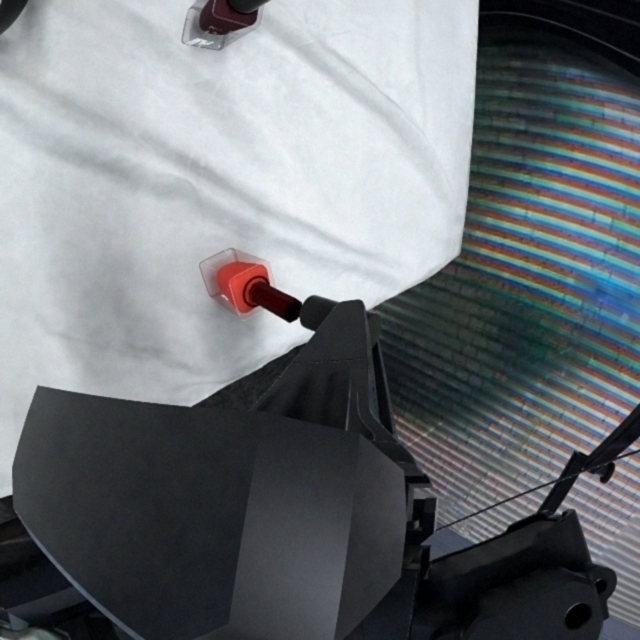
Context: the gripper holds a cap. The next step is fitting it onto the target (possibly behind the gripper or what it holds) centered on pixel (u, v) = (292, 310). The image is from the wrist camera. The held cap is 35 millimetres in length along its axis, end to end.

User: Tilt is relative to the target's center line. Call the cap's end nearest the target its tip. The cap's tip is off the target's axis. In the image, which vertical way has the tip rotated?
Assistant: Down
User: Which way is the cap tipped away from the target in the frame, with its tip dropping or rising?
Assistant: dropping
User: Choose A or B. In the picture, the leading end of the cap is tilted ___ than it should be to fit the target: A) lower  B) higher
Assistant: A
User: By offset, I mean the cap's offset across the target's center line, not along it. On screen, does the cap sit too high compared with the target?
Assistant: Yes
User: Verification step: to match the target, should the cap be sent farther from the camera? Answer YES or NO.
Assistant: NO
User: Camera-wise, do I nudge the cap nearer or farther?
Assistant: nearer
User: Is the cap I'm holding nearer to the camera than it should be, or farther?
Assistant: It's farther than it should be.
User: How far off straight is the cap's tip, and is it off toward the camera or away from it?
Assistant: 3°, toward the camera
